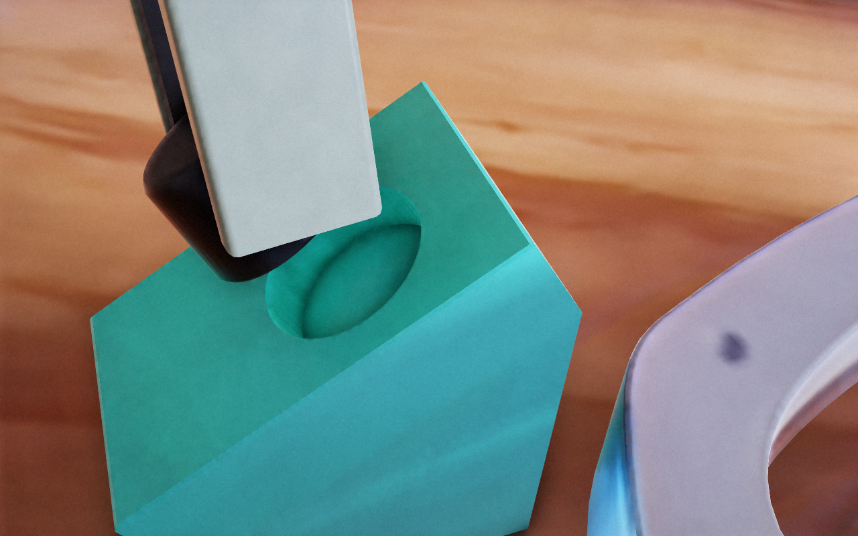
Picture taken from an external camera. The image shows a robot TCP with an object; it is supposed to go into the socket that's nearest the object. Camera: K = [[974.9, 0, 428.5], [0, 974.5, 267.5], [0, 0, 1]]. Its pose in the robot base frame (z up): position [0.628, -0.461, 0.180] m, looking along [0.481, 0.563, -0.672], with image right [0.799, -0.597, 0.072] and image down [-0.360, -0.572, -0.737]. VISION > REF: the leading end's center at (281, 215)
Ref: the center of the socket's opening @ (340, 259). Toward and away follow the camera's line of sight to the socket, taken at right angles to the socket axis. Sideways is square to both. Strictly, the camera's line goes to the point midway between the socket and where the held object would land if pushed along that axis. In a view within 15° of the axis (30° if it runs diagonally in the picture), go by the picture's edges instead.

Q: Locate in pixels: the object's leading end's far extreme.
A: (258, 191)

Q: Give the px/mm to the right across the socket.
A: 5.7

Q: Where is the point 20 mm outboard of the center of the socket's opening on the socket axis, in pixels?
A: (274, 189)

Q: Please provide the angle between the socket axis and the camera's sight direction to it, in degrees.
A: 50°

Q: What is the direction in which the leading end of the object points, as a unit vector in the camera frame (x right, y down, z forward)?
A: [0.57, 0.63, 0.53]

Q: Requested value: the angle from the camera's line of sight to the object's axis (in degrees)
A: 66°

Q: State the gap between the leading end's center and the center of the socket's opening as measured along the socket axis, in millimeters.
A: 15.6 mm

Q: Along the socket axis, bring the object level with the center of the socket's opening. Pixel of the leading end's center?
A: (333, 268)

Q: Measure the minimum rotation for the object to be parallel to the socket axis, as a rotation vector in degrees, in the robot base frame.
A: [10, 0, 6]

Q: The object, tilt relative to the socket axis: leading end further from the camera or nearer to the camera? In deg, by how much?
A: nearer, 12°

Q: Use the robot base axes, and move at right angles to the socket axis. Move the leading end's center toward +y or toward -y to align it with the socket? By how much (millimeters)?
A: +y, 0.4 mm

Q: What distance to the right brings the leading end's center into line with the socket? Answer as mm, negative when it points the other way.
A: 2.0

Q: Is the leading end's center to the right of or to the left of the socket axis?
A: left

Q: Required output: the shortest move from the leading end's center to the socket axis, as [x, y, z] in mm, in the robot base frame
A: [1.8, 0.4, 1.0]
